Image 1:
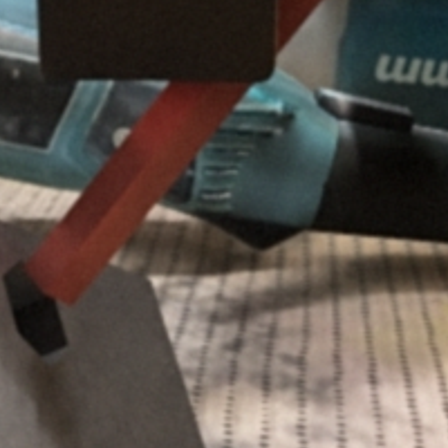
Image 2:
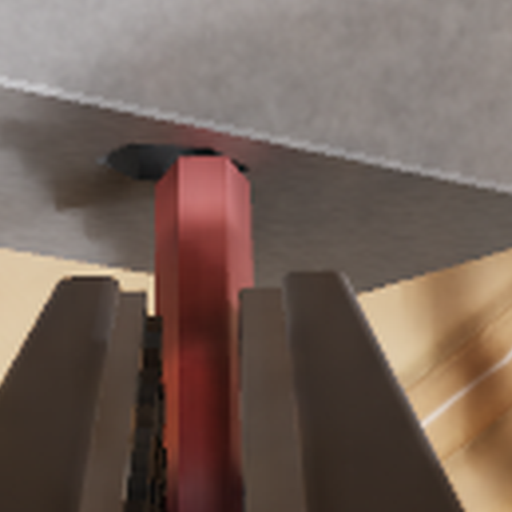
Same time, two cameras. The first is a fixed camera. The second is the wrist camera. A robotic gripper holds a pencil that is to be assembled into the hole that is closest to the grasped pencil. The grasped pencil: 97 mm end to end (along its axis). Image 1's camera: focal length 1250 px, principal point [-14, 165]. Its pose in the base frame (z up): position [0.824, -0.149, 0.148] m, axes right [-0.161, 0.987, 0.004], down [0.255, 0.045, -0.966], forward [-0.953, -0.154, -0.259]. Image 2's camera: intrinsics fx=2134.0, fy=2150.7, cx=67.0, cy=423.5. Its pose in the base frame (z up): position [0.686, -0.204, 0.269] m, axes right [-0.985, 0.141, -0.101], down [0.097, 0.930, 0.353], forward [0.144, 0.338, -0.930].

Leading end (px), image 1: [51, 281]
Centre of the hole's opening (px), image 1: [36, 312]
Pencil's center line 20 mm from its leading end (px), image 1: [166, 138]
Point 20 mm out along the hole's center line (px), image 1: [205, 238]
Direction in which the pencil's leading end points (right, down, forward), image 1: [-0.57, 0.76, 0.33]
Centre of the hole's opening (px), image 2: [172, 164]
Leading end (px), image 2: [202, 184]
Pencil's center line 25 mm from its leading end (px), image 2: [205, 443]
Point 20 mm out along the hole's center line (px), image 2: [158, 407]
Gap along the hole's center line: 2.1 mm
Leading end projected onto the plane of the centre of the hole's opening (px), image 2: [204, 159]
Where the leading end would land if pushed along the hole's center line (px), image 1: [35, 289]
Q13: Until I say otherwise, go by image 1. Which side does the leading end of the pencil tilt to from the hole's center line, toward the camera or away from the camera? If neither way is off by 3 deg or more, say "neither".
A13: neither
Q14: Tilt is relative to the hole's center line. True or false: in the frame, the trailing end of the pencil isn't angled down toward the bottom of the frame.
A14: True
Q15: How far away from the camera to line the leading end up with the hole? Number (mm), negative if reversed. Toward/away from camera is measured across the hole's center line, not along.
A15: -2.2
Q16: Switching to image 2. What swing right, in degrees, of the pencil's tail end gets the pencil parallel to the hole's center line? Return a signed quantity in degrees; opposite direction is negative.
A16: -3
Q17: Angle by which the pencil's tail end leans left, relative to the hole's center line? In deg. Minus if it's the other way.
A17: -3
